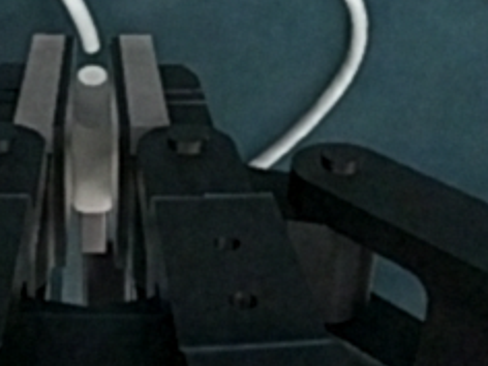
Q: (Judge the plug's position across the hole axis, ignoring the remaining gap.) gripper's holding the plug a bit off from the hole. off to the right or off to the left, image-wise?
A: to the left
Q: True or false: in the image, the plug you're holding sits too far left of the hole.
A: True
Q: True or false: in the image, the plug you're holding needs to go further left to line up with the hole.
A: False
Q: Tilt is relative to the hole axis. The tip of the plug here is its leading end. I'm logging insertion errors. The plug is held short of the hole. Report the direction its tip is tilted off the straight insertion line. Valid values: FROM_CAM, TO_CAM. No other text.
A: FROM_CAM
